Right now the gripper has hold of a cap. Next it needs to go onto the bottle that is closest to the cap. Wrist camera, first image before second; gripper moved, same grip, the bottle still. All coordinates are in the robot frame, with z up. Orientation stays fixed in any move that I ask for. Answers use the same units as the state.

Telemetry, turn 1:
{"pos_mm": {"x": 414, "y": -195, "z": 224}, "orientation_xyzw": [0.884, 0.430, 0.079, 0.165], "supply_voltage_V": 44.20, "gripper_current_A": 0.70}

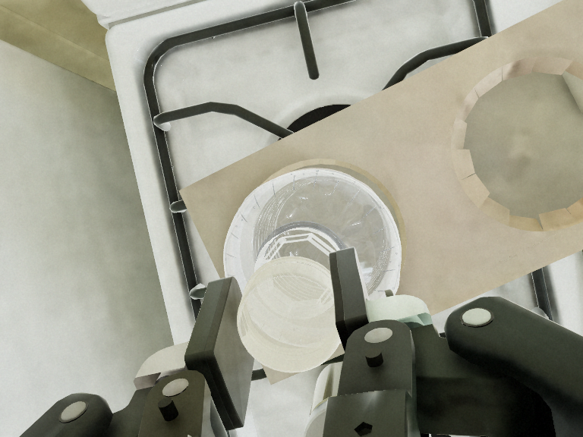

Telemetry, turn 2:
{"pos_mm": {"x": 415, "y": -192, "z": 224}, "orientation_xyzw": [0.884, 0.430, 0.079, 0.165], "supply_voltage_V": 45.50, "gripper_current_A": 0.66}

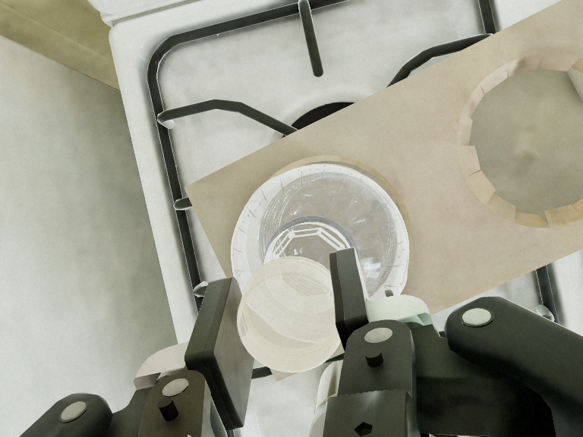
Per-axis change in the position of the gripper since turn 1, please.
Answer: {"x": 1, "y": 3, "z": 0}
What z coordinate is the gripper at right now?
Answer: 224
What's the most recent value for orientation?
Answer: [0.884, 0.430, 0.079, 0.165]
